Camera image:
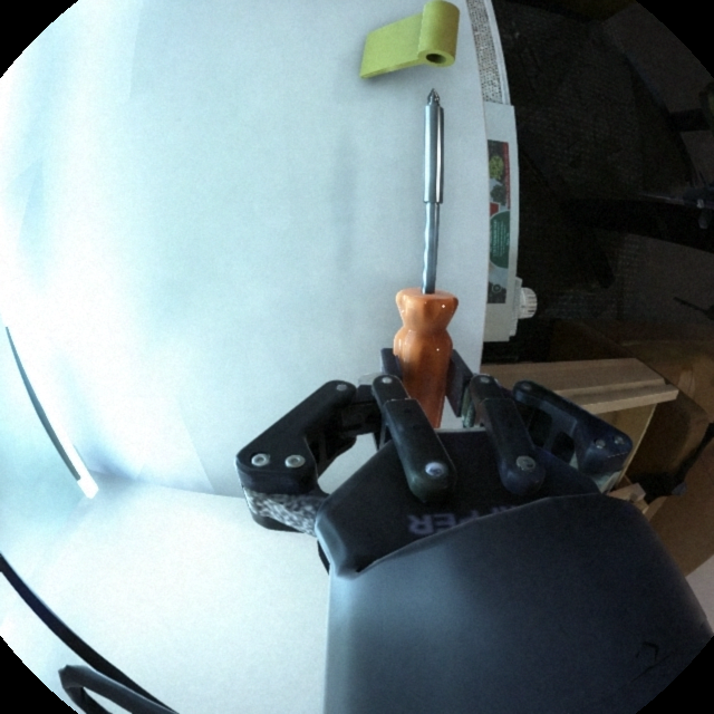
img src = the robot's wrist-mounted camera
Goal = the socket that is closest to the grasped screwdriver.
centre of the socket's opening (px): [436, 58]
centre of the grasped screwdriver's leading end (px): [433, 88]
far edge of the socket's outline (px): [435, 63]
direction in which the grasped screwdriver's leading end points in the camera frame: [0.01, -0.91, -0.41]
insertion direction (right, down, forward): [0.14, -0.90, -0.42]
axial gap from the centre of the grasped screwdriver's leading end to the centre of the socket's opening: 19 mm
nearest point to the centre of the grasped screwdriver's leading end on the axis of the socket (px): [432, 88]
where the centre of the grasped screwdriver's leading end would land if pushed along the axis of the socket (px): [437, 57]
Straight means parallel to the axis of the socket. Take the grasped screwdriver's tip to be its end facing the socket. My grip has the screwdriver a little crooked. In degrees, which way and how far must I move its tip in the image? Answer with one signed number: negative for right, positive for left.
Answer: -7.5°
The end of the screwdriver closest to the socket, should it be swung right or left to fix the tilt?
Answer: It should be swung right.
